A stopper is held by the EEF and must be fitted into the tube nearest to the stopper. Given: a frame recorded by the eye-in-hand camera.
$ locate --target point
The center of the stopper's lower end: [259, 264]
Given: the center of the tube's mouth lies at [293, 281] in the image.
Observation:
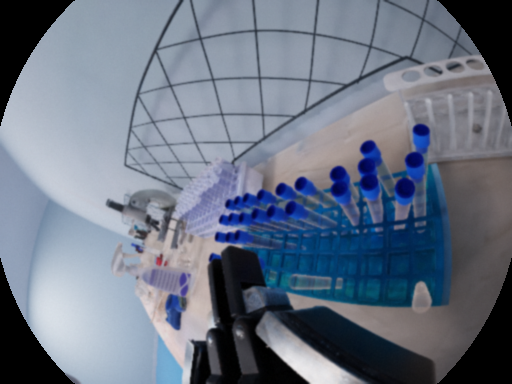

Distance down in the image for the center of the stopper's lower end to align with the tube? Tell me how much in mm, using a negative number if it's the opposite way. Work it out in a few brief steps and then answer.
Leading end at [259, 264], tube at [293, 281]
Gap along the axis ≈ 34.7 mm
Pushed straight in, it lands at [292, 269]
Its miss has a component of 11.7 px up in the image
Scale that way ≈ 1.27 px/mm
Offset = 11.7 / 1.27 = 9.2 mm
=> 9.2
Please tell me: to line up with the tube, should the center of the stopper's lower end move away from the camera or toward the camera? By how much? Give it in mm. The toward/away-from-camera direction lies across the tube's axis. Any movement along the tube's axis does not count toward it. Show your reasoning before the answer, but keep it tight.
Leading end at [259, 264], tube at [293, 281]
Gap along the axis ≈ 34.7 mm
Pushed straight in, it lands at [292, 269]
Its miss has a component of 3.3 px away from the camera
Scale that way ≈ 1.03 px/mm
Offset = 3.3 / 1.03 = 3.2 mm
=> toward, 3.2 mm
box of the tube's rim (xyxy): [288, 275, 299, 287]
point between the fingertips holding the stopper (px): [231, 257]
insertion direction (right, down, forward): [0.74, 0.39, 0.54]
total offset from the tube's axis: 9.7 mm
